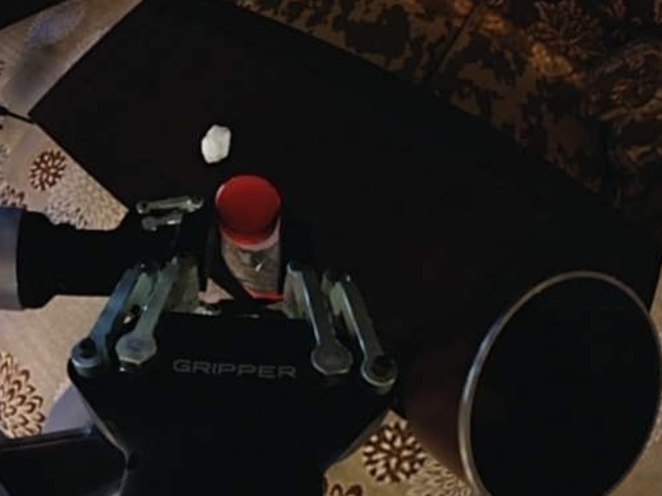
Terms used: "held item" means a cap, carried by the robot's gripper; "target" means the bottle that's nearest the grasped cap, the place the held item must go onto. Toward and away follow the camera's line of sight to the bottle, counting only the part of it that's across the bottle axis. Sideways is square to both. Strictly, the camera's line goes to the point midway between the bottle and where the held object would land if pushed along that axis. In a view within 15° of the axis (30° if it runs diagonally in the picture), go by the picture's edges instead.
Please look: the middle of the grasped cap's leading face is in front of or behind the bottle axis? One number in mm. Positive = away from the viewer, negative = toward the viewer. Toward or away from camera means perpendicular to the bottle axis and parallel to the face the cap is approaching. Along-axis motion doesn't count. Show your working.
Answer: Lower end at x=247, y=216, bottle at x=255, y=222
Gap along the axis ≈ 31.0 mm
Pushed straight on, it lands at x=256, y=234
Its miss has a component of 11.3 px toward the viewer
Scale that way ≈ 1.65 px/mm
Offset = 11.3 / 1.65 = 6.8 mm
=> -6.8

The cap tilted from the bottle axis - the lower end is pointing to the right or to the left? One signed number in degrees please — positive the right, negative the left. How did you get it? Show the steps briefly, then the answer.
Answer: Lower end at x=247, y=216
10 mm back along its center line: x=247, y=209
If it were straight, that would be at x=243, y=208
The difference has a component of 3.5 px to the right
At about 2.12 px/mm, that's 3.5 / 2.12 = 1.7 mm
Its top leans asin(1.7 / 10) = 10° that way, so its lower end points to the left
=> -10

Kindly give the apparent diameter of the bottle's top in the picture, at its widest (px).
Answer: 57 px

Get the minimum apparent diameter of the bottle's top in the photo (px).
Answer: 53 px

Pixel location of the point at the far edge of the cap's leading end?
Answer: x=235, y=189

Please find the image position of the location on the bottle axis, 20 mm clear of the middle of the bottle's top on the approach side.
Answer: x=249, y=210
